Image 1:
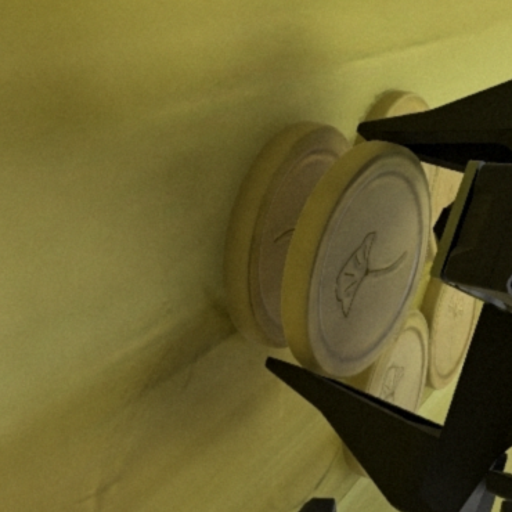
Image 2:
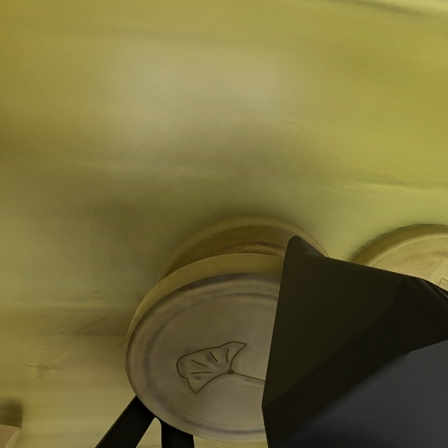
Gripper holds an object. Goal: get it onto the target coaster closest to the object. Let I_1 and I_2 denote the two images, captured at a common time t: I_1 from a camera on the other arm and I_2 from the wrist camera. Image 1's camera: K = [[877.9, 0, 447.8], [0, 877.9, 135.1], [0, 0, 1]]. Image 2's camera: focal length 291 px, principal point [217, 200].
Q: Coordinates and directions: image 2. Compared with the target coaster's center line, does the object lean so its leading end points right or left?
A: Right
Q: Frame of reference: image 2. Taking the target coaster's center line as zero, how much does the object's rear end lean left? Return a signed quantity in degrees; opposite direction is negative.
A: 5.8
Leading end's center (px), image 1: [352, 255]
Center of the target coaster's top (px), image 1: [310, 235]
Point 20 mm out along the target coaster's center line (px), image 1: [361, 247]
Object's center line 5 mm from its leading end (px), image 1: [365, 259]
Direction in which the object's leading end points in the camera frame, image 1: [-0.89, -0.19, 0.42]
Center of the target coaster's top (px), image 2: [248, 306]
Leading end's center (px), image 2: [241, 346]
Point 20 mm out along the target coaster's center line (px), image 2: [259, 345]
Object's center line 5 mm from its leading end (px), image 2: [242, 359]
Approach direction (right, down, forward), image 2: [-0.09, -0.36, 0.93]
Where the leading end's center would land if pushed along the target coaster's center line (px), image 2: [233, 307]
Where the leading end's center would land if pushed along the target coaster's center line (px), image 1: [300, 243]
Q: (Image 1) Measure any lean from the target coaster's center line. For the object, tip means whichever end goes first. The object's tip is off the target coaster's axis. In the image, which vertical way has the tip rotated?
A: Up
